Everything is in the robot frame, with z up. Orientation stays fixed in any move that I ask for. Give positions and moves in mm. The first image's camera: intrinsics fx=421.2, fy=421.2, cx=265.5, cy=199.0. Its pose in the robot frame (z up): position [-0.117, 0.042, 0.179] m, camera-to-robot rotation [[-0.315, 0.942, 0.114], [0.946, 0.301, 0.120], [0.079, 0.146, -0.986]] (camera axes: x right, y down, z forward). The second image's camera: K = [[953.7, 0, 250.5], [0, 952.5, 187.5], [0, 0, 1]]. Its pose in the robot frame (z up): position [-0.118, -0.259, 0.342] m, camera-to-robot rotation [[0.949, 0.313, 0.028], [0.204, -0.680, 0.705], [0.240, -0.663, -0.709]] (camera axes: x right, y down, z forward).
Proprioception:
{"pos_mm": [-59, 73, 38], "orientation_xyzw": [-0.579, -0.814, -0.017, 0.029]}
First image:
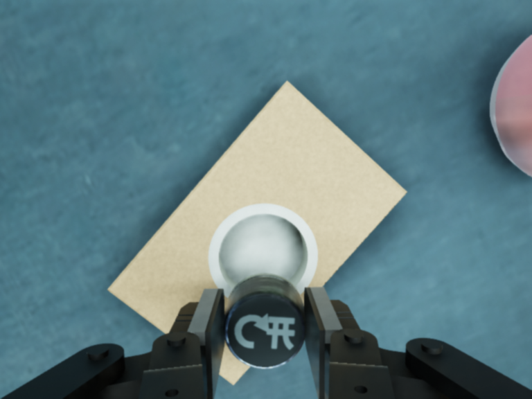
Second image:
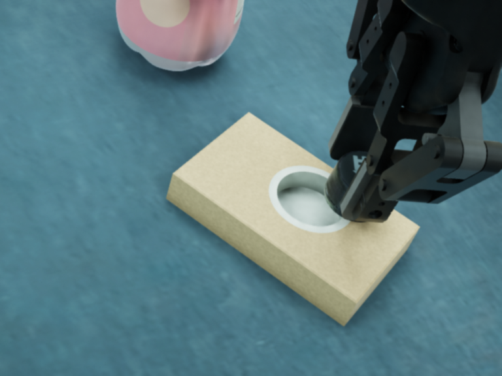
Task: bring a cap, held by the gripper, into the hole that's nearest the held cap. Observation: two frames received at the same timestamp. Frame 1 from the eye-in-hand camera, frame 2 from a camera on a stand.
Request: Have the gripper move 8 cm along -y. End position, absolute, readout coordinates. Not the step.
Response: [-59, -7, 38]
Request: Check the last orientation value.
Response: [-0.579, -0.814, -0.017, 0.029]
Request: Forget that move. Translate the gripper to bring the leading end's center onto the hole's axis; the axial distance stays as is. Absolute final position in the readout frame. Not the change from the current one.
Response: [-78, 66, 38]
